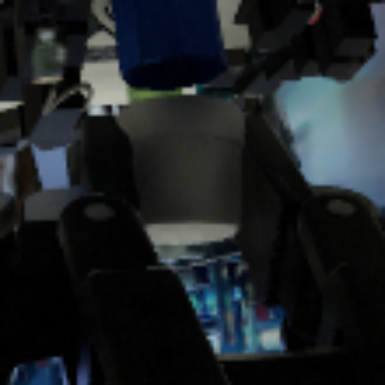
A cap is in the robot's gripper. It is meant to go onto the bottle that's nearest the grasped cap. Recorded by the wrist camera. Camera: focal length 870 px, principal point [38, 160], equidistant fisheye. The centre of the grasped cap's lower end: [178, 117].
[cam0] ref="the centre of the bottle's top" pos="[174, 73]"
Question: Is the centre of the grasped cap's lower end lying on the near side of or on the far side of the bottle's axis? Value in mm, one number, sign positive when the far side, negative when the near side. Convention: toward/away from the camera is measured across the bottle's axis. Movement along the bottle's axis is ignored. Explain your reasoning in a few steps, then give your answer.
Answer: Leading end at [178, 117], bottle at [174, 73]
Gap along the axis ≈ 5.5 mm
Pushed straight on, it lands at [174, 91]
Its miss has a component of 17.5 px to the far side
Scale that way ≈ 1.71 px/mm
Offset = 17.5 / 1.71 = 10.2 mm
Answer: 10.2
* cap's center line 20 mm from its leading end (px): [183, 218]
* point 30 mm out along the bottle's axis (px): [196, 233]
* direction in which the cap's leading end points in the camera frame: [0.00, -0.96, 0.30]
